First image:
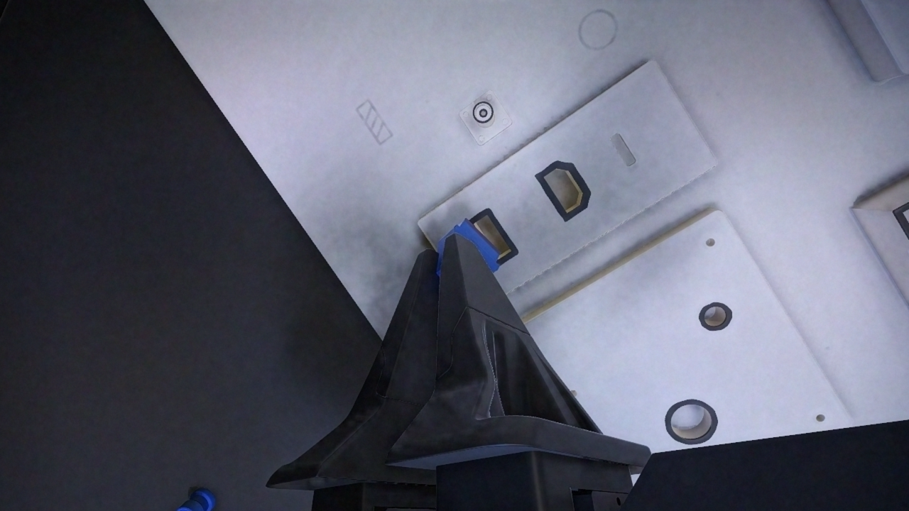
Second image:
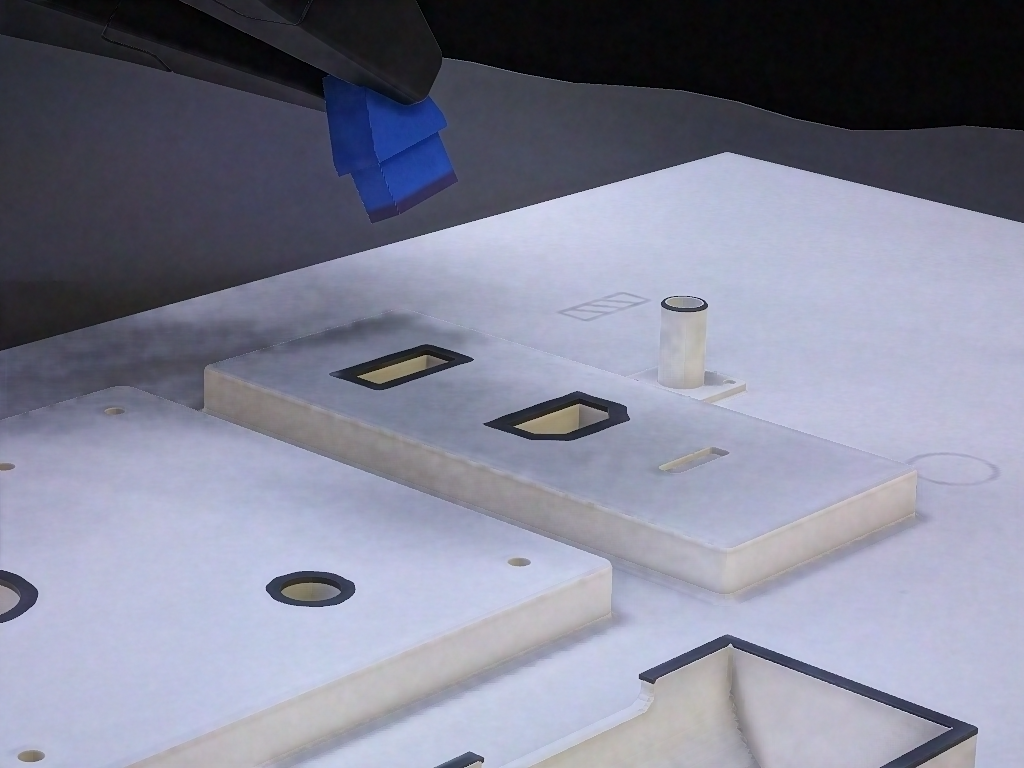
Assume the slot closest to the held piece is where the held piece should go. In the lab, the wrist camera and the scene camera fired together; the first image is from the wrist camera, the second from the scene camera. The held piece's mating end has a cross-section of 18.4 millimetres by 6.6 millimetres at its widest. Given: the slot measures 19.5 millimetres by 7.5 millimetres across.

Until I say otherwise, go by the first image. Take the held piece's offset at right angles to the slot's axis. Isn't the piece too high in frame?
Yes
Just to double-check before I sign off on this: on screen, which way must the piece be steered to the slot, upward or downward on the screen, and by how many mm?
Downward, 2.6 mm
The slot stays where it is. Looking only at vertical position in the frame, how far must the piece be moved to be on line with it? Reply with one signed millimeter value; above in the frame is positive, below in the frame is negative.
-2.6 mm
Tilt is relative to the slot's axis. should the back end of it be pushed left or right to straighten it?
right
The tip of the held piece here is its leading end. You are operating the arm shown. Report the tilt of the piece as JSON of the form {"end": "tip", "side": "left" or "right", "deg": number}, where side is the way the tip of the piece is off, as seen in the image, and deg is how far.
{"end": "tip", "side": "right", "deg": 13}
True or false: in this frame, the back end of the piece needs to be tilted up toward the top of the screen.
True
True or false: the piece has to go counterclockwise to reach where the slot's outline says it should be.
False.
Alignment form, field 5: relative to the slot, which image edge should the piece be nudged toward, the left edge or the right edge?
Right edge
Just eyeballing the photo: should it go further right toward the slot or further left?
It should go further right.
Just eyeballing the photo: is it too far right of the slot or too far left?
It's too far left.
